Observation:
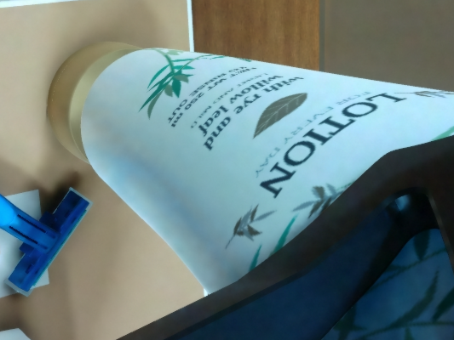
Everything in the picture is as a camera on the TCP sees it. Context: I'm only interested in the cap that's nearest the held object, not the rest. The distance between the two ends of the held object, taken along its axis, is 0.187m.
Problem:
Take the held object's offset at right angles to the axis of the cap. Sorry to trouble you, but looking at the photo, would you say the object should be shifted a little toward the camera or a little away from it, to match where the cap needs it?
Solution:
away
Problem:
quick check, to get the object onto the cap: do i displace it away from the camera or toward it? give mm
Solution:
away from the camera, 8 mm
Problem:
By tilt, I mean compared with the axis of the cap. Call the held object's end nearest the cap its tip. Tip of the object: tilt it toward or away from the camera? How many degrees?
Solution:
Toward, 9°
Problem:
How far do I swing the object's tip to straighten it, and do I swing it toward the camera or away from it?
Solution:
9°, toward the camera
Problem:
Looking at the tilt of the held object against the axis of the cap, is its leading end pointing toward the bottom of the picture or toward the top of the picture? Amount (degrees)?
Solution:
1° down
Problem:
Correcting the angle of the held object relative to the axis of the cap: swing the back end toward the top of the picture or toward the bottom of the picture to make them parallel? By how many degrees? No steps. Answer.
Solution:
1° down
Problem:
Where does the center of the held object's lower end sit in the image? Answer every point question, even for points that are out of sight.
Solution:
(153, 123)
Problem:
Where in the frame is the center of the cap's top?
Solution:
(130, 112)
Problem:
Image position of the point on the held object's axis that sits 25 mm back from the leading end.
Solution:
(181, 134)
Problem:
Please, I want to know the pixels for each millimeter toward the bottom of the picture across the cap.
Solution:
2.8
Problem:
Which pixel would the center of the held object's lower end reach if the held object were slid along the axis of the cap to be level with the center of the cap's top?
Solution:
(111, 105)
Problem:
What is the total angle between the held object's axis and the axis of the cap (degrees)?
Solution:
9
